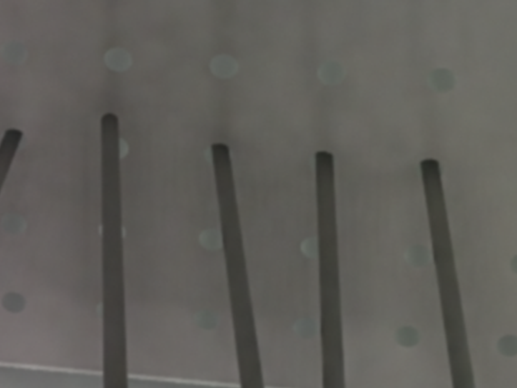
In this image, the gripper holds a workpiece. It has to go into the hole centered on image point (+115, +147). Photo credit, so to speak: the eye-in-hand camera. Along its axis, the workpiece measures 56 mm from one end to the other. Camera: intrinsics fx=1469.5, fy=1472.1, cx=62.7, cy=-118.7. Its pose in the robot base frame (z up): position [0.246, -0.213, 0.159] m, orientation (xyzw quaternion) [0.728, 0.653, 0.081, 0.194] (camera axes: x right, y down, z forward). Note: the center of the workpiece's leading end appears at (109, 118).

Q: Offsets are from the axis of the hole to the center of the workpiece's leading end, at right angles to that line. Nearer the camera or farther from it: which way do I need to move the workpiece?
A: Farther from it.

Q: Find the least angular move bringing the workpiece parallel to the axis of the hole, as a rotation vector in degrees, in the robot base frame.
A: [7, 4, 0]

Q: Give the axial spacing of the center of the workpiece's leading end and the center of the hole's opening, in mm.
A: 0.8 mm

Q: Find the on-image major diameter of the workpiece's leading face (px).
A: 18 px

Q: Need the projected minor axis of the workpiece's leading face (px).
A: 16 px

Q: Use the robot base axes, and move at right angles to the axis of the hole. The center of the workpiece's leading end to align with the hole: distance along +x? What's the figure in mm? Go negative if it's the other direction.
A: 3.8

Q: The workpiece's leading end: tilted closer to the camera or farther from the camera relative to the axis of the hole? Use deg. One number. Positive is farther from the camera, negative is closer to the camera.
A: 6

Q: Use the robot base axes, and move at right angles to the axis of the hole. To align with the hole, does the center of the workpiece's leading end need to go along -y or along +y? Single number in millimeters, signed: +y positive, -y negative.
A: 0.0

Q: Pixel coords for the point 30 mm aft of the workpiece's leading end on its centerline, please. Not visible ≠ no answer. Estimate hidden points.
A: (113, 304)

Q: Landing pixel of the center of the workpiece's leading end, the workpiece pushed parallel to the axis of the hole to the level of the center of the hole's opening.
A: (110, 113)

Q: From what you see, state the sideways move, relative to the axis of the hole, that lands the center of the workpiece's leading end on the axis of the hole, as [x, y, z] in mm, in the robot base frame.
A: [3.8, 0.0, 0.0]
